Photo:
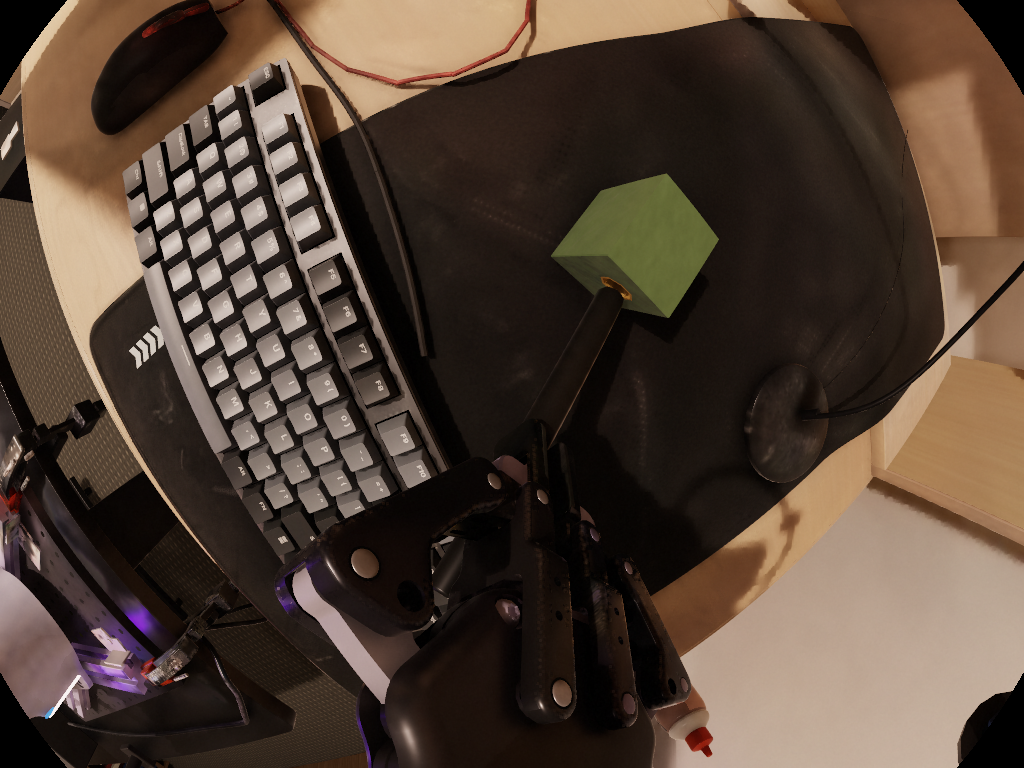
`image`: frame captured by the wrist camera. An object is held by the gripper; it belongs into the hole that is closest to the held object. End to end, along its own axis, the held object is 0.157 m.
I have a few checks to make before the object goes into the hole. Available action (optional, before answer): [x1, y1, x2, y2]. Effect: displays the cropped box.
[540, 250, 670, 380]
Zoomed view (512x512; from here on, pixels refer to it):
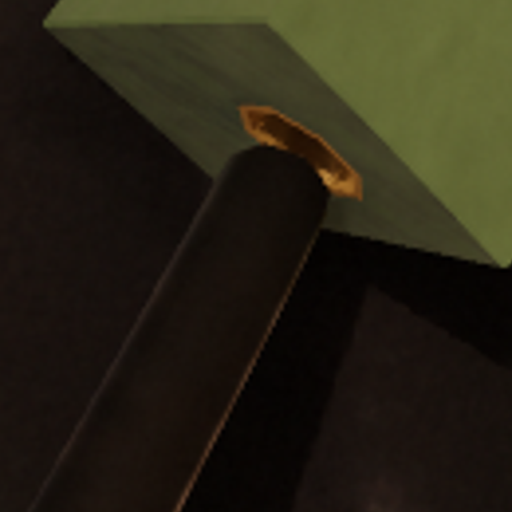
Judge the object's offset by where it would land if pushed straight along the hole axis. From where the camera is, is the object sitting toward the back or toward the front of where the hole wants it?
back
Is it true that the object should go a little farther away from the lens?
No
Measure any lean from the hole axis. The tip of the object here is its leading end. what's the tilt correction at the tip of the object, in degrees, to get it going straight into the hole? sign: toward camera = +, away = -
+26°
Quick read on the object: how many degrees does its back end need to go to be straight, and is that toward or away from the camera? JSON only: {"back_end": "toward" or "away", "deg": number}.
{"back_end": "away", "deg": 26}
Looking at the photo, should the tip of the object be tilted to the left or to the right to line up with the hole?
To the right.
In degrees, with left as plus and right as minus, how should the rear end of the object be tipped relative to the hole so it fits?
+6°
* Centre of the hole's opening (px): [300, 151]
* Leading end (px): [281, 180]
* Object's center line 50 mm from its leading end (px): [123, 477]
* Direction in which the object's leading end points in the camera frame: [0.48, -0.78, 0.39]
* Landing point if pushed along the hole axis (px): [297, 157]
